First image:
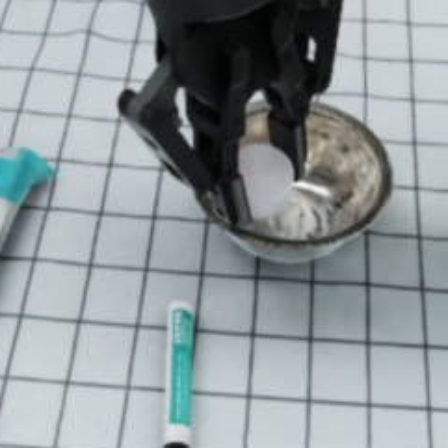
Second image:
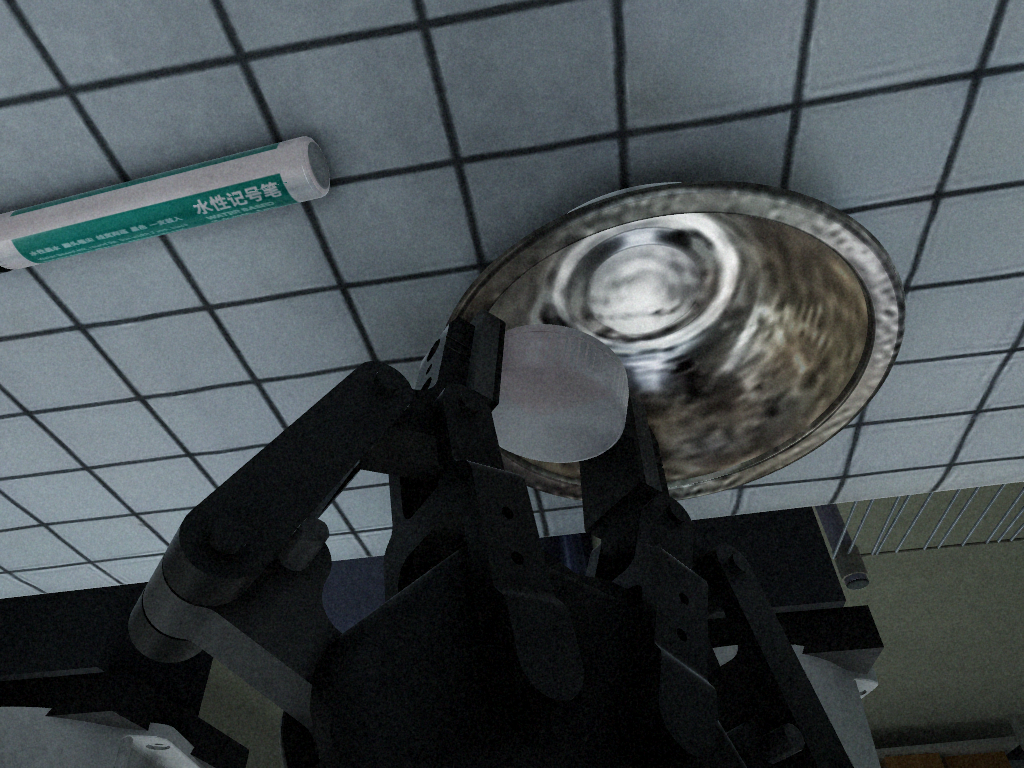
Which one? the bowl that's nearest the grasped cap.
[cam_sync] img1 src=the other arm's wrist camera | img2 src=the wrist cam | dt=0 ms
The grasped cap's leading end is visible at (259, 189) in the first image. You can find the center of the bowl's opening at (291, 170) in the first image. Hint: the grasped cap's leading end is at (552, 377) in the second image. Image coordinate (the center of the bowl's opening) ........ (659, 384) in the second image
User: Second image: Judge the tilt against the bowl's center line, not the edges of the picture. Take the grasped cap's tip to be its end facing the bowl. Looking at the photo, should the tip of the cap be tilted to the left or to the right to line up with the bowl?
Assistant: To the left.
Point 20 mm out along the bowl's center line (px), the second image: (671, 437)
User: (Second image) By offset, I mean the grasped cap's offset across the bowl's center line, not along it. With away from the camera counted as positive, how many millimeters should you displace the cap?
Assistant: 21.7 mm
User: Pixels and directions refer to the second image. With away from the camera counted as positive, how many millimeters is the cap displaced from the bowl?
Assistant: -21.7 mm
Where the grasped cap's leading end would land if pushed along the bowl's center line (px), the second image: (550, 351)
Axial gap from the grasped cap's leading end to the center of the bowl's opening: 10.0 mm
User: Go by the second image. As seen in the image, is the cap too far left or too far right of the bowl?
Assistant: Too far left
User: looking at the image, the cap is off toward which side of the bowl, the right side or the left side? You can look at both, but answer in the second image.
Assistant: the left side
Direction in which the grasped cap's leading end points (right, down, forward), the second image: [0.18, -0.75, 0.64]
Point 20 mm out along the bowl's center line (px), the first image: (294, 142)
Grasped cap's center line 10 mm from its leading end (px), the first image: (259, 178)
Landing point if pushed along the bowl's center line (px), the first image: (258, 202)
